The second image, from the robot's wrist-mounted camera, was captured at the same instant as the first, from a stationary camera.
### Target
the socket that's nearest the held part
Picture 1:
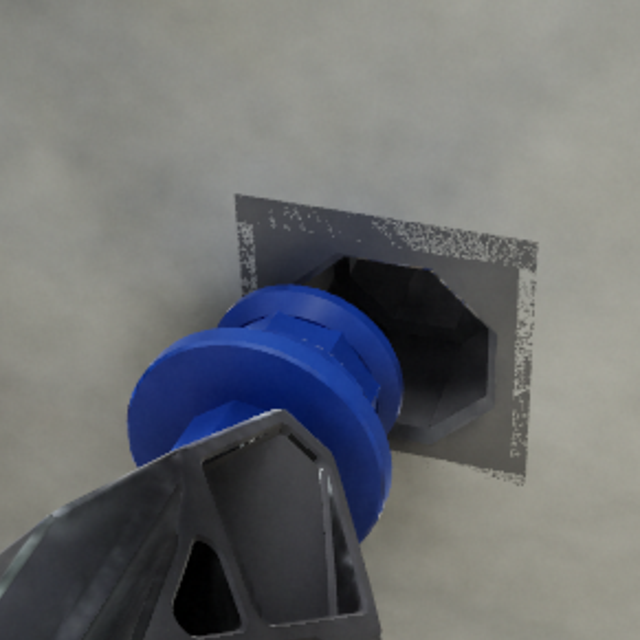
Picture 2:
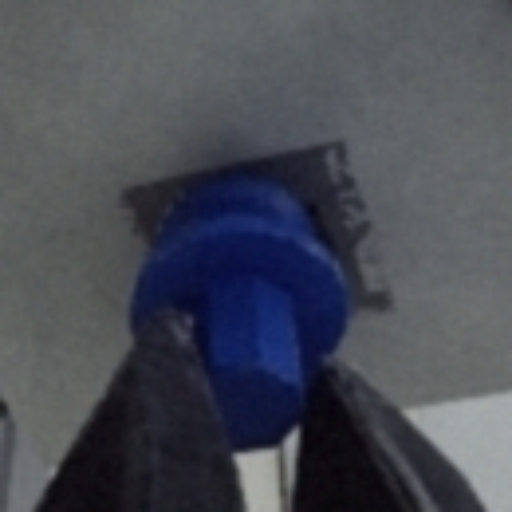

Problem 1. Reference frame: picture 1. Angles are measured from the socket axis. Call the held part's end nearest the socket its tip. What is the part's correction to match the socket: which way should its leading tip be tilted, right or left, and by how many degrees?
Left, 4 degrees

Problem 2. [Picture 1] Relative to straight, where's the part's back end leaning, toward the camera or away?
It's leaning toward the camera.

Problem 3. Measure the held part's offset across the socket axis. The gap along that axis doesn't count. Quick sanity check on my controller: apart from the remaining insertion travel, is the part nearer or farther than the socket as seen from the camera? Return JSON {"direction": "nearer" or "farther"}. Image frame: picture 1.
{"direction": "farther"}

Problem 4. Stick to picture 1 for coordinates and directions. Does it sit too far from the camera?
Yes.

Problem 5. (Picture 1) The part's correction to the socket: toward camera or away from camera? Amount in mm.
Toward camera, 2.3 mm.

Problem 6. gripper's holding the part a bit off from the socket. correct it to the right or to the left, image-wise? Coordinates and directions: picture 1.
to the right
